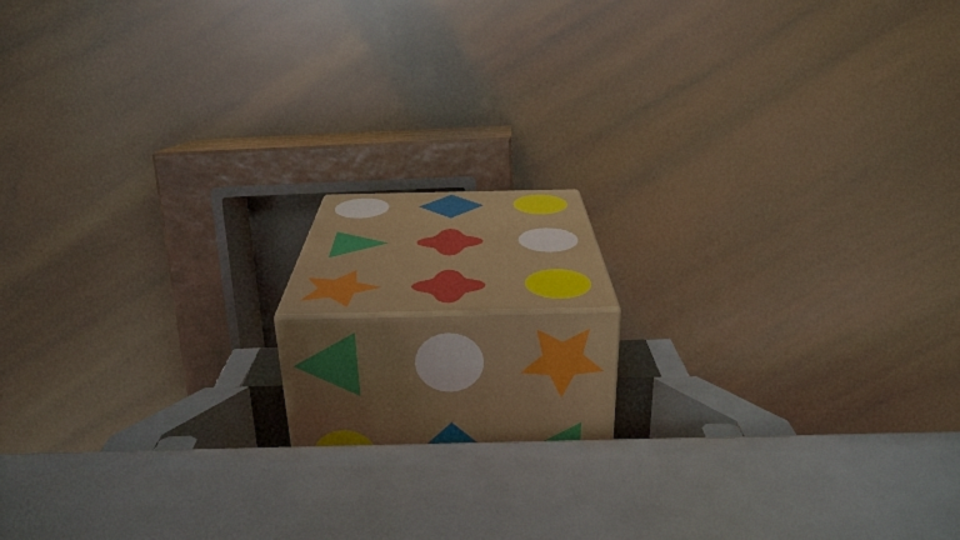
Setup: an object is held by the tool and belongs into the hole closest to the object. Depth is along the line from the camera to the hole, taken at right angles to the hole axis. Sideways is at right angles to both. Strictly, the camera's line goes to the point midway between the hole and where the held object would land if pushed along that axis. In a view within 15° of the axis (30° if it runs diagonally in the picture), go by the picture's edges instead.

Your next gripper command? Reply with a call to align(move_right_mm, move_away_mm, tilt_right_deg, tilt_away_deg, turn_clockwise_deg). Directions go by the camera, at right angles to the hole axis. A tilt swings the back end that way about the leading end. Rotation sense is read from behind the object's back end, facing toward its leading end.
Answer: align(-21.3, 13.1, -7, -9, -2)
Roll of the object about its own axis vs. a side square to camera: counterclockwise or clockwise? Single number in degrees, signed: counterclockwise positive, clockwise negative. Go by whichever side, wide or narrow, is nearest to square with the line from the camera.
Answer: 2
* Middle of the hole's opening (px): [353, 309]
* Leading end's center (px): [455, 303]
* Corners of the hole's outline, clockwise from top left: [221, 197], [465, 186], [477, 415], [249, 422]
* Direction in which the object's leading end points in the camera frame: [-0.02, -0.43, 0.90]
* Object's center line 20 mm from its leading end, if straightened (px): [449, 332]
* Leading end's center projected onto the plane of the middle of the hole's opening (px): [457, 293]
